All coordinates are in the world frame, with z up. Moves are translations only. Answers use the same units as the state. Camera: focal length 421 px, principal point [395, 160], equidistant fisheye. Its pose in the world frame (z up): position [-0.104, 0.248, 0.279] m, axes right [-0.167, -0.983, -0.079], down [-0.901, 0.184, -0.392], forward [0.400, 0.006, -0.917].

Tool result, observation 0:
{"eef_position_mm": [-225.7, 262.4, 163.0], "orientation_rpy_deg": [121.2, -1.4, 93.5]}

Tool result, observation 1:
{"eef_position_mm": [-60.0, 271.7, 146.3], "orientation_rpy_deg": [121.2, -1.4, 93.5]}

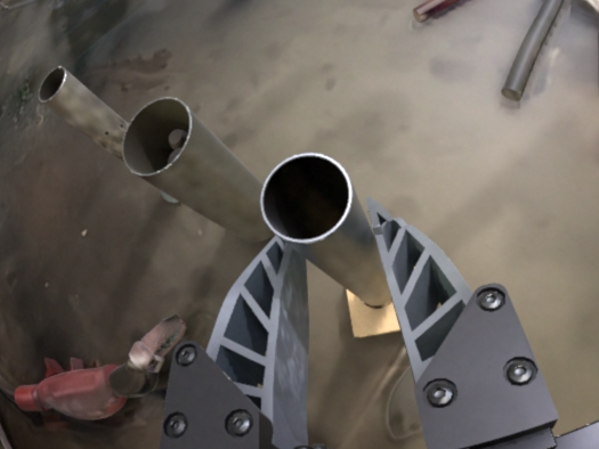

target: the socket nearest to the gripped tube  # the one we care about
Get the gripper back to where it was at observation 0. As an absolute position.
[-225.7, 262.4, 163.0]

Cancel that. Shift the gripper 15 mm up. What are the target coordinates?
[-60.0, 271.7, 161.3]

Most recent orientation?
[121.2, -1.4, 93.5]

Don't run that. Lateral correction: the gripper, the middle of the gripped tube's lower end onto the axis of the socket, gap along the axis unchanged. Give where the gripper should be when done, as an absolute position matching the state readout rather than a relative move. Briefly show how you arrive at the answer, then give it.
Now at [-60.0, 271.7, 146.3]
Move by [-0.1, -0.3, 0.0]
x: -60.0 - 0.1 = -60.1
y: 271.7 - 0.3 = 271.4
z: 146.3 + 0.0 = 146.3
Answer: [-60.1, 271.4, 146.3]
